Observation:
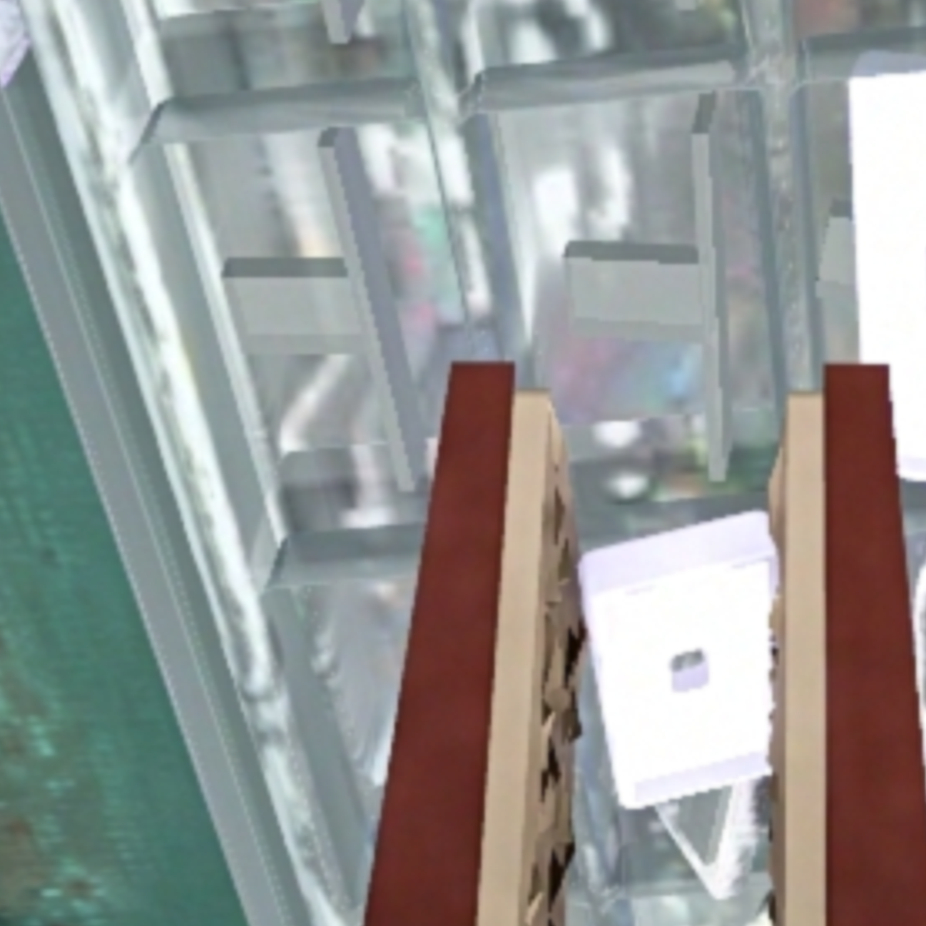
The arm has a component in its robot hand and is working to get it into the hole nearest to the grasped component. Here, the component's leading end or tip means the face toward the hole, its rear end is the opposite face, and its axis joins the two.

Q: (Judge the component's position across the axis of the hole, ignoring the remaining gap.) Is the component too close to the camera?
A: No.
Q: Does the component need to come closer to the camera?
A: Yes.
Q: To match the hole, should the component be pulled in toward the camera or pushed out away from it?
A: Pulled in
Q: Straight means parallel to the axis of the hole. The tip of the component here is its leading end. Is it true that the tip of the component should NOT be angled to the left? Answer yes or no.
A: yes
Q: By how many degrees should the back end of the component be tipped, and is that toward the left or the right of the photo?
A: 13°, toward the left.
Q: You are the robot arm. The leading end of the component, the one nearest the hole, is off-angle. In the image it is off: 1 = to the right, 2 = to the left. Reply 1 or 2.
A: 2
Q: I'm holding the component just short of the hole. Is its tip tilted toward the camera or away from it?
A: Toward the camera.
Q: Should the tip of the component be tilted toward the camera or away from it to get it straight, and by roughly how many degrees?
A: Away from the camera, 19°
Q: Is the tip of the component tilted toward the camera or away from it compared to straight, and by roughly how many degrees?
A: Toward the camera, 19°
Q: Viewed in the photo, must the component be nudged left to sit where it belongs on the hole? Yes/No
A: Yes
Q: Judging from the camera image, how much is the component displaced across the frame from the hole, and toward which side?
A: 2.5 mm toward the right
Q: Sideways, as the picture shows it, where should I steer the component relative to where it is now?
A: Further left
